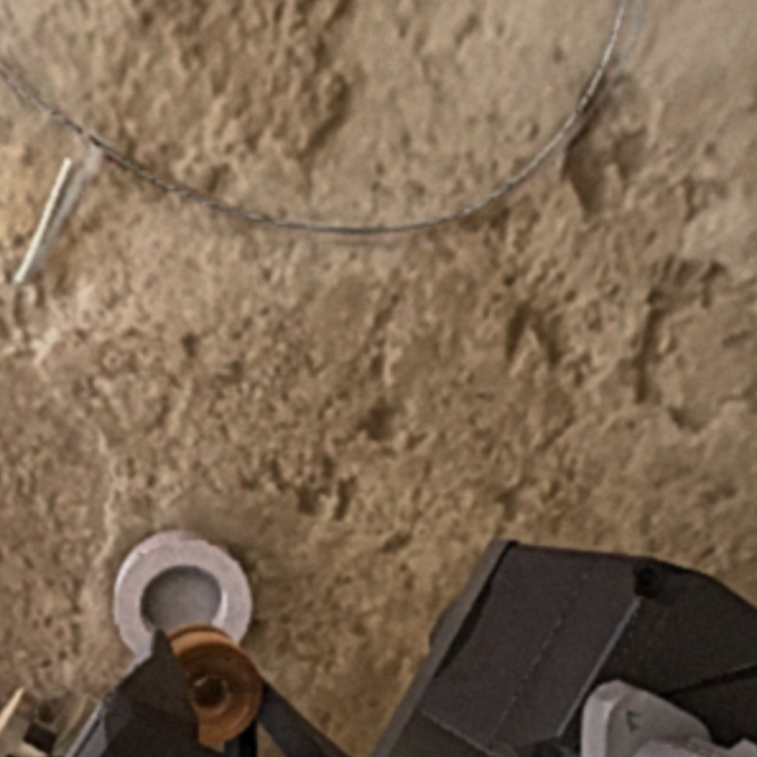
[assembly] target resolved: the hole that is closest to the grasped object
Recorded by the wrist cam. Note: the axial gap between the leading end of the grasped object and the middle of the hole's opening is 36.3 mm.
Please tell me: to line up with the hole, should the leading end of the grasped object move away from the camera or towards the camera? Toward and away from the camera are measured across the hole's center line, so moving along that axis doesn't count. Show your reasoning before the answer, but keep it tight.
Leading end at [193, 668], hole at [183, 607]
Gap along the axis ≈ 36.3 mm
Pushed straight in, it lands at [185, 633]
Its miss has a component of 25.6 px away from the camera
Scale that way ≈ 2.37 px/mm
Offset = 25.6 / 2.37 = 10.8 mm
Answer: towards
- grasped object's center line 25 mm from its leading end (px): [208, 694]
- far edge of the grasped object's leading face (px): [204, 711]
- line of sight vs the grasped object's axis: 22°
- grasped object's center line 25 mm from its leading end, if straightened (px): [200, 700]
